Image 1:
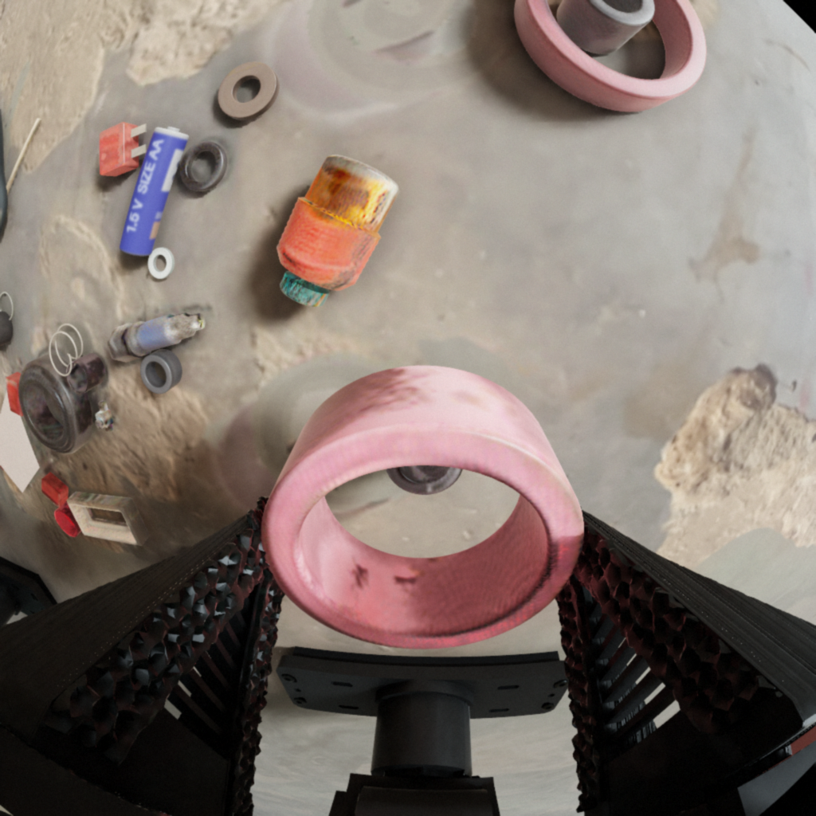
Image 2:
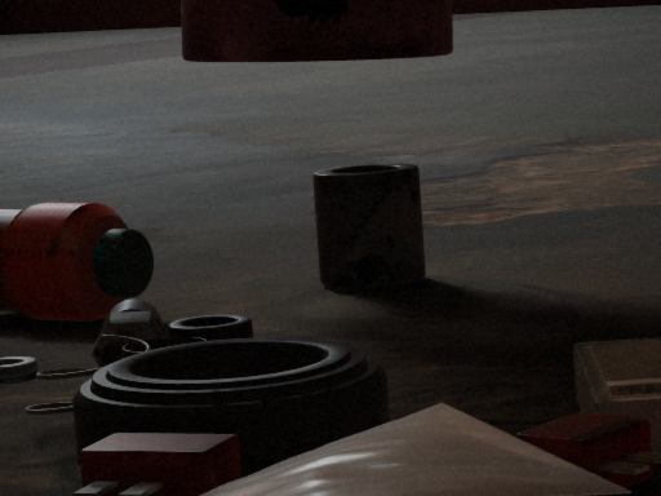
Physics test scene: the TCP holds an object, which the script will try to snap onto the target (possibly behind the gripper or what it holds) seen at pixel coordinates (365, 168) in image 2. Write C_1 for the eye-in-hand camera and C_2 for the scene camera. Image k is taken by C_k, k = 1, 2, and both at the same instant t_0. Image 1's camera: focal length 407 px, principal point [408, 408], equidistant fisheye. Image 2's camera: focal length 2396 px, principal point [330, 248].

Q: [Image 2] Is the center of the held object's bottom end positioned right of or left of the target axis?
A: Left
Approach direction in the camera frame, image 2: [0.07, 0.99, 0.13]
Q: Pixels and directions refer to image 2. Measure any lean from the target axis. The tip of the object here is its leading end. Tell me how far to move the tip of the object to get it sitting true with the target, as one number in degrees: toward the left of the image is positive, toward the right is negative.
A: -3°
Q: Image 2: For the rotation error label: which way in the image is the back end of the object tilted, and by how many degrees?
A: Right, 3°
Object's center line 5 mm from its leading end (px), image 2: [317, 37]
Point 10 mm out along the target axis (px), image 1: [423, 479]
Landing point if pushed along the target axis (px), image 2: [325, 171]
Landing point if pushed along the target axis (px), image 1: [424, 436]
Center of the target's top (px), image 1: [424, 463]
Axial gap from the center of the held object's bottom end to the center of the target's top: 29.7 mm
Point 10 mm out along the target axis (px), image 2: [362, 130]
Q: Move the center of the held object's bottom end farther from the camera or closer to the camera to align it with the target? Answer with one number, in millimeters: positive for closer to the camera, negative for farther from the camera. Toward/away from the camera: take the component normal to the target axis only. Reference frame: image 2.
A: 0.9
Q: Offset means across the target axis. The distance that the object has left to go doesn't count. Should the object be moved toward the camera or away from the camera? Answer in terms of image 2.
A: toward the camera
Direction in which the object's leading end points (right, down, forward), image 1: [0.03, -0.44, 0.90]
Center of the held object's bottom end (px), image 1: [422, 488]
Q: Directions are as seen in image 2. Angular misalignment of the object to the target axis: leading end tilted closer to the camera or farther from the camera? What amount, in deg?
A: 1 deg closer
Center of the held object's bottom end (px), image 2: [317, 57]
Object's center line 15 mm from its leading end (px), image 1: [422, 526]
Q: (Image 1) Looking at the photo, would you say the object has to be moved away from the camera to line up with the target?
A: Yes
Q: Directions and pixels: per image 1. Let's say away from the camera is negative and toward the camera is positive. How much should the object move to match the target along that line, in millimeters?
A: -10.4 mm
